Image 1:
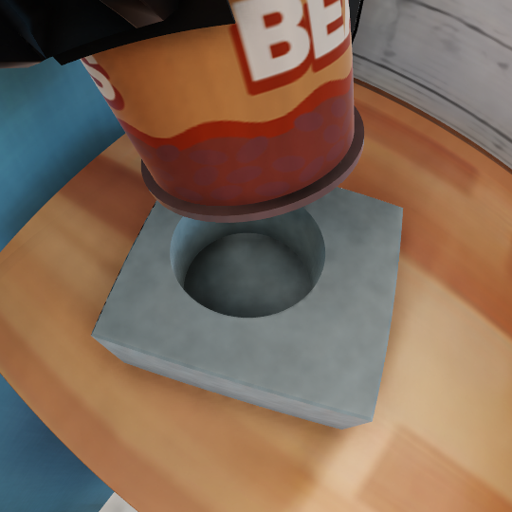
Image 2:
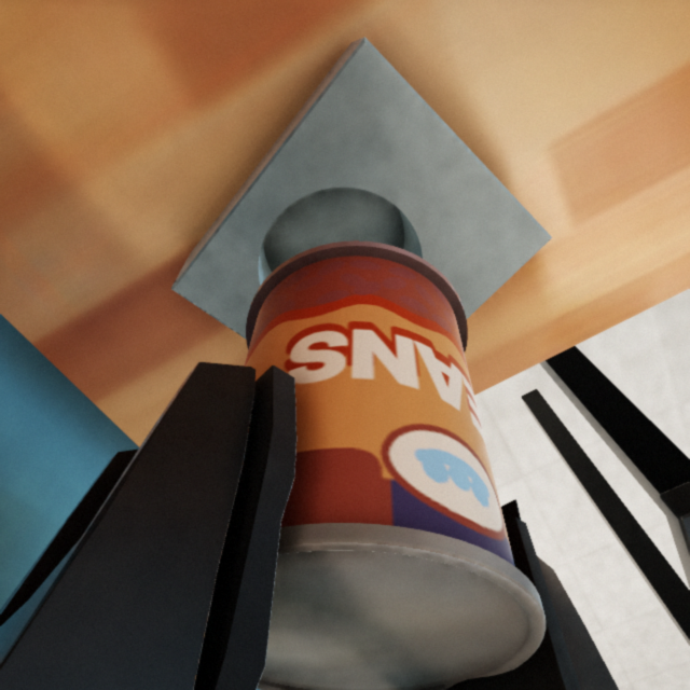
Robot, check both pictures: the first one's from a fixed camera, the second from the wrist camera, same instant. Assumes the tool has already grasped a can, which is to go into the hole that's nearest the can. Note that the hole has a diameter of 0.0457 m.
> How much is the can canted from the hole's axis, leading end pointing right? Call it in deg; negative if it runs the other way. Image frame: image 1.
12.3
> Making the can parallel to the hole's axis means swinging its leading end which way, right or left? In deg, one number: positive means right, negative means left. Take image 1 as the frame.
-12.3
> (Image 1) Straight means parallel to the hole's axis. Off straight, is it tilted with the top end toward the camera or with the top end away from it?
Top away
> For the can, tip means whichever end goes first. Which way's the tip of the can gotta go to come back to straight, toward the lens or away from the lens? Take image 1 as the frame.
Away
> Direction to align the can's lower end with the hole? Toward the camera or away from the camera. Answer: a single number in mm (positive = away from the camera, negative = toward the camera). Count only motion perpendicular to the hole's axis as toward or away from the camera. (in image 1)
-0.5
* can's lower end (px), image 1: [249, 136]
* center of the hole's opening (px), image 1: [247, 245]
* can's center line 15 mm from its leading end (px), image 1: [230, 74]
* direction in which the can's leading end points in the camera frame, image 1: [0.23, 0.34, 0.91]
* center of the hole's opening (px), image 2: [341, 271]
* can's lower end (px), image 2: [356, 339]
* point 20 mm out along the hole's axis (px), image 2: [348, 301]
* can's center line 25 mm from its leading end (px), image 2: [354, 431]
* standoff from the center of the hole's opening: 40.2 mm
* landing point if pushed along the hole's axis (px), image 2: [340, 270]
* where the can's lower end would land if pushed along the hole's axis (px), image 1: [248, 243]
